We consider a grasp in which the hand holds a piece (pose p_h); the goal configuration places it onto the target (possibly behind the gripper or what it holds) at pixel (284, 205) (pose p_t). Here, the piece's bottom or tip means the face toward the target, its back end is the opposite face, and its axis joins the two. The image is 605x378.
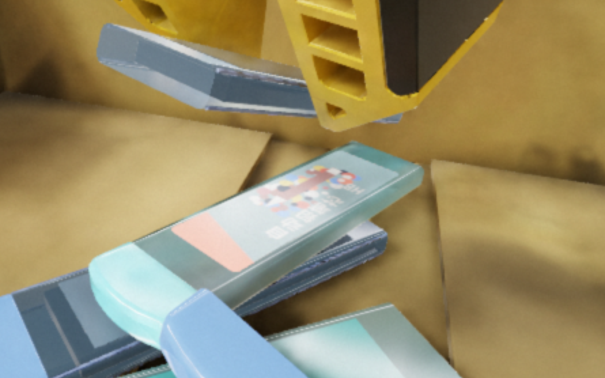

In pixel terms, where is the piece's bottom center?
(284, 101)

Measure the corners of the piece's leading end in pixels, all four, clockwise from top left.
(95, 61), (322, 95), (398, 125), (203, 112)

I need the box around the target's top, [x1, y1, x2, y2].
[93, 139, 416, 324]

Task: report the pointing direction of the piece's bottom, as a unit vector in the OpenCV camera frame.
[-0.30, 0.90, 0.31]

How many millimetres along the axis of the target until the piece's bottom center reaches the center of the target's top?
28.7 mm

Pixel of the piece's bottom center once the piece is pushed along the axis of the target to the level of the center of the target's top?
(275, 194)

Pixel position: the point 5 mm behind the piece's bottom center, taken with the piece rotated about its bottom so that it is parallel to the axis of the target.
(286, 83)

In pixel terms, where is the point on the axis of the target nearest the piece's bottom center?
(294, 109)

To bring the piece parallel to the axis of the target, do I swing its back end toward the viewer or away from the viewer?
toward

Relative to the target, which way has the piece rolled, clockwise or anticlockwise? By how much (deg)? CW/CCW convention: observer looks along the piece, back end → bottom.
anticlockwise, 4 degrees

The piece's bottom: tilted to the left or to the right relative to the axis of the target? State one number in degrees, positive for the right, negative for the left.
-13

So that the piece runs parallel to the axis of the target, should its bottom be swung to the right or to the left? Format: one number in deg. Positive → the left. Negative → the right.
-13

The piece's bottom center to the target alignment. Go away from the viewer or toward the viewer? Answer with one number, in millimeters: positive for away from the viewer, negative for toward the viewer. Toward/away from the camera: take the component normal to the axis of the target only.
-5.8

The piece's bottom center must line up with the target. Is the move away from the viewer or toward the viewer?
toward

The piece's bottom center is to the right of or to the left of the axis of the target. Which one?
left
